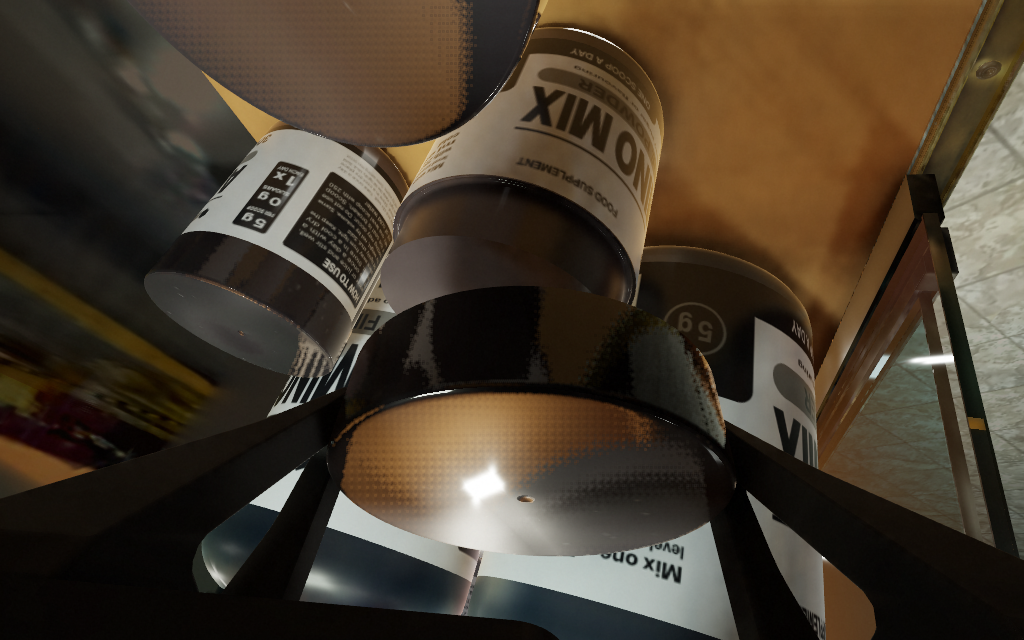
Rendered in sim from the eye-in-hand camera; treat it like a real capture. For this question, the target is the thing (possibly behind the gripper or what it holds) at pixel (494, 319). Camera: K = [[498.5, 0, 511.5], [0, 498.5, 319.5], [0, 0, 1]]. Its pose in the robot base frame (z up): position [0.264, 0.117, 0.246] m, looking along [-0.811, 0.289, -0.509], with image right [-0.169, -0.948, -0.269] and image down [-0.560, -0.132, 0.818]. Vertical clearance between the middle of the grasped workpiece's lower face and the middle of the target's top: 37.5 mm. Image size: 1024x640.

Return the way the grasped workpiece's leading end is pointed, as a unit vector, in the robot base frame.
[-0.12, 0.23, -0.97]
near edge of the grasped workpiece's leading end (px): (573, 287)

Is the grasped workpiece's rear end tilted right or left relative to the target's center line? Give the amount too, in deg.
right, 10 degrees

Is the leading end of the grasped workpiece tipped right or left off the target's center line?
left

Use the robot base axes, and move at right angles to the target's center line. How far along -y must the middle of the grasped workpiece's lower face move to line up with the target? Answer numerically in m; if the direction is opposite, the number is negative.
-0.026
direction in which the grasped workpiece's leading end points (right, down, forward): [0.07, -0.75, 0.66]

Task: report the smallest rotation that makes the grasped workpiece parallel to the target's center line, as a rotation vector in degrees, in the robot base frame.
[-13, -7, 0]
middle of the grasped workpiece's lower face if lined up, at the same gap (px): (459, 417)
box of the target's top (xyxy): [380, 235, 611, 378]

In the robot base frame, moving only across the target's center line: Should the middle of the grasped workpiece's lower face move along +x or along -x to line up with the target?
-x

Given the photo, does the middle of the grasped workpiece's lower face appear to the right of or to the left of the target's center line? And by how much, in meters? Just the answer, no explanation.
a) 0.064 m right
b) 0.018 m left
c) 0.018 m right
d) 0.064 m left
c

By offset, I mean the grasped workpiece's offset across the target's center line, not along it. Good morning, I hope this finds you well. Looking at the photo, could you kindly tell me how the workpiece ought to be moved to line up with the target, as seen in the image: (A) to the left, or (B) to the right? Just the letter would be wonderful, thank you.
A
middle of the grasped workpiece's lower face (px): (530, 407)

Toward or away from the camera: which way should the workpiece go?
Away from the camera

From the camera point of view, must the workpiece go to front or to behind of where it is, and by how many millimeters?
To behind, 26 mm
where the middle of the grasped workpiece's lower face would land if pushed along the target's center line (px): (561, 295)
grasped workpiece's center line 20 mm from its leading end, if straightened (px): (509, 481)

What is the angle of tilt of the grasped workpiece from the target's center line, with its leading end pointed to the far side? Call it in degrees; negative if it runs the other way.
11
